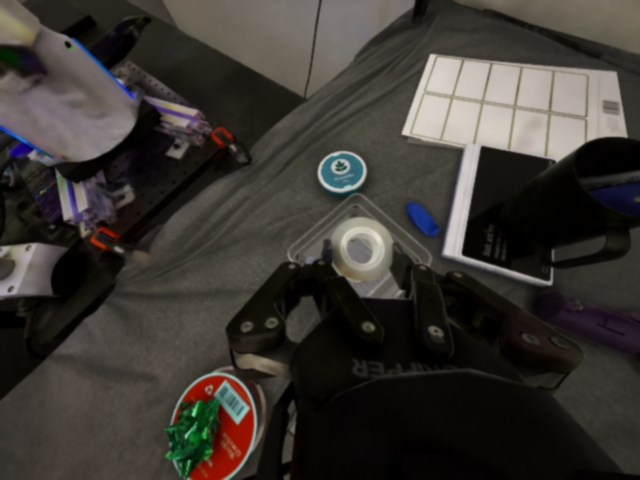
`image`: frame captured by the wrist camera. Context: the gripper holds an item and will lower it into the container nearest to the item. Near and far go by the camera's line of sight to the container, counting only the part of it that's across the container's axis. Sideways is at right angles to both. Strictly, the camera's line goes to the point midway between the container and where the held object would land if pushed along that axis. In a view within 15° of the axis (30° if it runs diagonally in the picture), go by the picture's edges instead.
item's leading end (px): (357, 251)
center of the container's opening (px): (356, 254)
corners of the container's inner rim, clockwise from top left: (286, 252), (357, 191), (433, 257), (356, 334)
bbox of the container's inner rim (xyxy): [286, 191, 433, 334]
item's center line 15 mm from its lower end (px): (361, 248)
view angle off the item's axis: 13.9°
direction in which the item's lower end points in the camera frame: [0.01, 0.22, 0.98]
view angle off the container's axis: 15.0°
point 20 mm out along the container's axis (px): (358, 249)

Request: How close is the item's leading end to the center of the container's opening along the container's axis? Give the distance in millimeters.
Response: Hard to tell from this far: roughly 0 to 10 mm. A closer look would help.
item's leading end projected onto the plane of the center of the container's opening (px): (357, 253)
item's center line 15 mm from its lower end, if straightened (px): (359, 247)

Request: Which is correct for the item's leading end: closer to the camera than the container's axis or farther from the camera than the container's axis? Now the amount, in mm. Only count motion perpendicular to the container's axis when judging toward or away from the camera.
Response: farther, 1.9 mm

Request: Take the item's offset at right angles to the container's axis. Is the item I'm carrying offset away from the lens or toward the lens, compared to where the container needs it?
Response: It's offset away from the lens.

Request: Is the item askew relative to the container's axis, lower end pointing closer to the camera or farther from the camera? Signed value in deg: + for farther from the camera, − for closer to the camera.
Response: 3.8

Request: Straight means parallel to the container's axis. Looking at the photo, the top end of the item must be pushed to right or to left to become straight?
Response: left

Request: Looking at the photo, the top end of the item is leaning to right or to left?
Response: right
